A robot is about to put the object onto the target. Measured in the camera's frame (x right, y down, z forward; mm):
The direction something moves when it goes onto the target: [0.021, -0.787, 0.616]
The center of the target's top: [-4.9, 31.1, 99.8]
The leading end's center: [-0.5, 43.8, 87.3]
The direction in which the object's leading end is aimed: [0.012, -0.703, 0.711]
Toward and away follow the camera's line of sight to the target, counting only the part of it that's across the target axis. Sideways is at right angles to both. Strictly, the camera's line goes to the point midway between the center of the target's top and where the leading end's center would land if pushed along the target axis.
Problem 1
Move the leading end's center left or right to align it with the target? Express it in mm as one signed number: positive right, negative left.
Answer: -4.6
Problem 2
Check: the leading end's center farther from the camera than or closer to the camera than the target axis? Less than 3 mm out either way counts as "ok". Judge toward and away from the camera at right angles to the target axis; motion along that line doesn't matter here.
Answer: ok
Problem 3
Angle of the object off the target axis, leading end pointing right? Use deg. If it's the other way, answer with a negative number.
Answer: 0
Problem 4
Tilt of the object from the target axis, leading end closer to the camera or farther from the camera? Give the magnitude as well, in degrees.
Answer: 7 degrees farther
